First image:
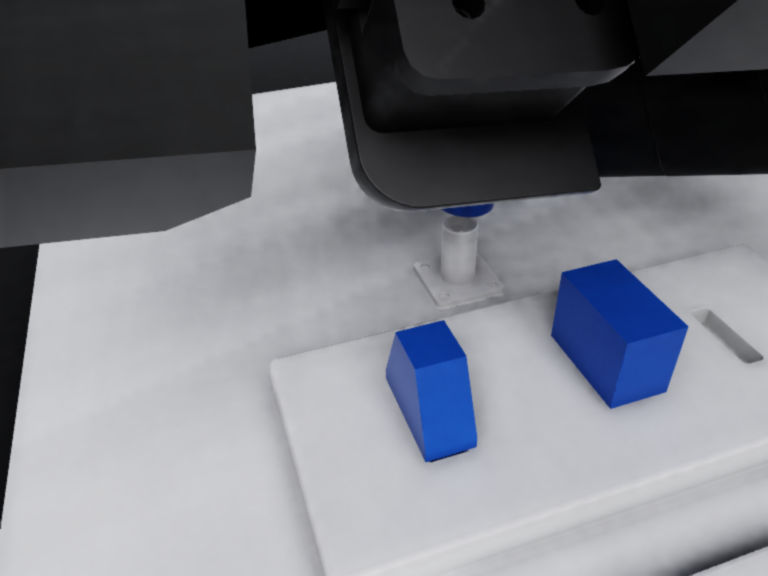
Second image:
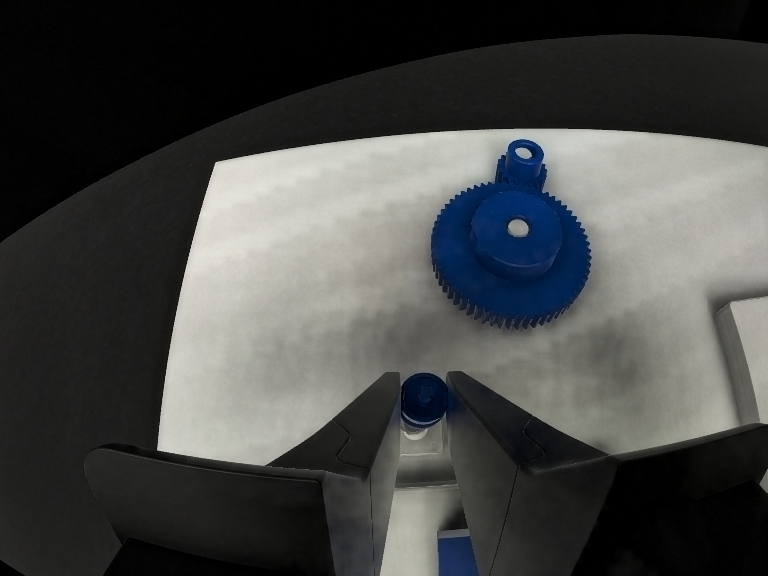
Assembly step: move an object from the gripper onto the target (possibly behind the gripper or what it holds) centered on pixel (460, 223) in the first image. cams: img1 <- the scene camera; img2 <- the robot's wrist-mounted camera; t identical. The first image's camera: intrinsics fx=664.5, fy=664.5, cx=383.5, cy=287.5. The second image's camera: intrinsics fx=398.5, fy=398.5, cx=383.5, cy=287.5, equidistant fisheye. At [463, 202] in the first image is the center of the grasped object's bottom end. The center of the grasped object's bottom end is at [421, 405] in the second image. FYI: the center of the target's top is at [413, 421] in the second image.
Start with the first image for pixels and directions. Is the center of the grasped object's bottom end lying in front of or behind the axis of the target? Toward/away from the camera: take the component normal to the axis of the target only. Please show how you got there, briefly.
Lower end at [463, 202], target at [460, 223]
Gap along the axis ≈ 2.8 mm
Pushed straight on, it lands at [463, 212]
Its miss has a component of 11.2 px away from the viewer
Scale that way ≈ 2.27 px/mm
Offset = 11.2 / 2.27 = 4.9 mm
So: behind
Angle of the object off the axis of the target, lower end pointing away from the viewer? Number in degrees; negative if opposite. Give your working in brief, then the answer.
Lower end at [463, 202]
10 mm back along its center line: [469, 164]
If it were straight, that would be at [465, 163]
The difference has a component of 0.0 px toward the viewer
At about 2.08 px/mm, that's 0.0 / 2.08 = 0.0 mm
Its rear end leans asin(0.0 / 10) = 0° that way
So: 0
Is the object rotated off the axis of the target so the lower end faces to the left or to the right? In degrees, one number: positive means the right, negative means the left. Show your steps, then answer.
Lower end at [463, 202]
10 mm back along its center line: [469, 164]
If it were straight, that would be at [465, 163]
The difference has a component of 3.9 px to the right
At about 4.46 px/mm, that's 3.9 / 4.46 = 0.9 mm
Its rear end leans asin(0.9 / 10) = 5° that way, so its lower end points to the left
So: -5
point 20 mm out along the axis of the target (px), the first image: [464, 144]
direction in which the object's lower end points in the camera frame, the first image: [-0.06, 0.78, 0.62]
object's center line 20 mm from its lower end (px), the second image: [426, 393]
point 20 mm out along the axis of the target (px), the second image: [410, 410]
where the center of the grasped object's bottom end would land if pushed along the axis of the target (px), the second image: [421, 407]
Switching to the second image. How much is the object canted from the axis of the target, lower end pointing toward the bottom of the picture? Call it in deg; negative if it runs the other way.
-2
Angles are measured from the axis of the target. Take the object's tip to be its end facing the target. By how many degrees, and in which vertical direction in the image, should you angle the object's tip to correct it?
2° down
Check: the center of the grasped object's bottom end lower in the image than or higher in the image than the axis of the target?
higher
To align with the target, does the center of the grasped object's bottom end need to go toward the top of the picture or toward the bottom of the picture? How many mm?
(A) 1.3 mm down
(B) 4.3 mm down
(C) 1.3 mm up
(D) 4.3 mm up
B
